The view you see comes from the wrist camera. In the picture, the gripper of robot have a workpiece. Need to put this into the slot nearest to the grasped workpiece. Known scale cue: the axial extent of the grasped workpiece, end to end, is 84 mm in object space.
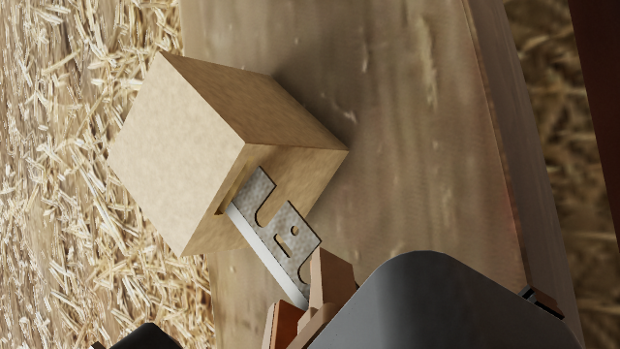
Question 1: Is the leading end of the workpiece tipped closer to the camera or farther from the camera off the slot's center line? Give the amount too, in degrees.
closer, 4°

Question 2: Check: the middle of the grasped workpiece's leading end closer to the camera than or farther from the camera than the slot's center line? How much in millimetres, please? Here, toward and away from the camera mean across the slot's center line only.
farther, 2.5 mm

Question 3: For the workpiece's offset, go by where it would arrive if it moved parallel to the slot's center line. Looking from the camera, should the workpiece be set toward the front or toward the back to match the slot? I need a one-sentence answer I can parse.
It should be set toward the front.

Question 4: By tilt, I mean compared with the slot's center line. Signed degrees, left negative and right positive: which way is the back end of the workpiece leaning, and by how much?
-3°

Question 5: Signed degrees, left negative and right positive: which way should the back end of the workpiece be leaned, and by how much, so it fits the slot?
+3°

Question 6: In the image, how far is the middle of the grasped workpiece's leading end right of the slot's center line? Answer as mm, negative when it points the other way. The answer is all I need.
2.4

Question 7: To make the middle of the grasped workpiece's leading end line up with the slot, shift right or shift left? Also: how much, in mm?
left, 2.4 mm
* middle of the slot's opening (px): [233, 188]
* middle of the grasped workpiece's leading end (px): [242, 188]
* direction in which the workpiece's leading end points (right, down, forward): [-0.60, -0.69, 0.41]
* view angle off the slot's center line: 58°
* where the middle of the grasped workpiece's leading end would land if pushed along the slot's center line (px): [240, 186]
